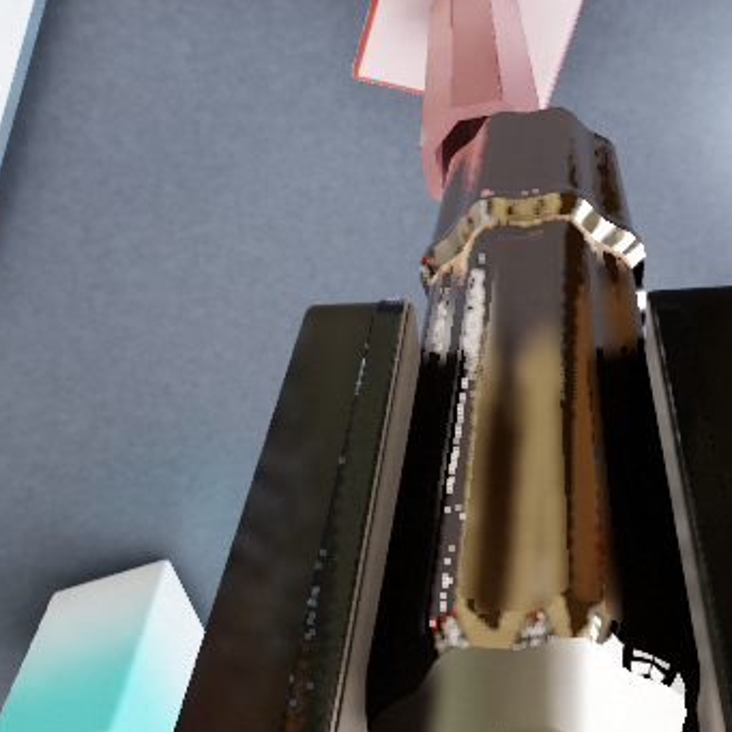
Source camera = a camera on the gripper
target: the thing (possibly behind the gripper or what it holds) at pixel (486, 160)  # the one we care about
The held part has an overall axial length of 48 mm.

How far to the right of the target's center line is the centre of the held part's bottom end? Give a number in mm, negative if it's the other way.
4.6
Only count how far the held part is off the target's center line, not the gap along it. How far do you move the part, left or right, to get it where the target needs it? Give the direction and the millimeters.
4.6 mm left
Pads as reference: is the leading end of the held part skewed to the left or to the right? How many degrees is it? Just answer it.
right, 1°
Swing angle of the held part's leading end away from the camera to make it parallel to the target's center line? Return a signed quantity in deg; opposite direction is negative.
1
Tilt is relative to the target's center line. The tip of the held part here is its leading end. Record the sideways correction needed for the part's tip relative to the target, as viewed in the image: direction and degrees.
Left, 5°
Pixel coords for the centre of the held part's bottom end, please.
[536, 183]
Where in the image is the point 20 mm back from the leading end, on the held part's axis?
[535, 328]
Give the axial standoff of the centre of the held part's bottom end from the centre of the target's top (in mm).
4.5 mm
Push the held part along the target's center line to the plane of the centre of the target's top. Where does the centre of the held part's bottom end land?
[532, 160]
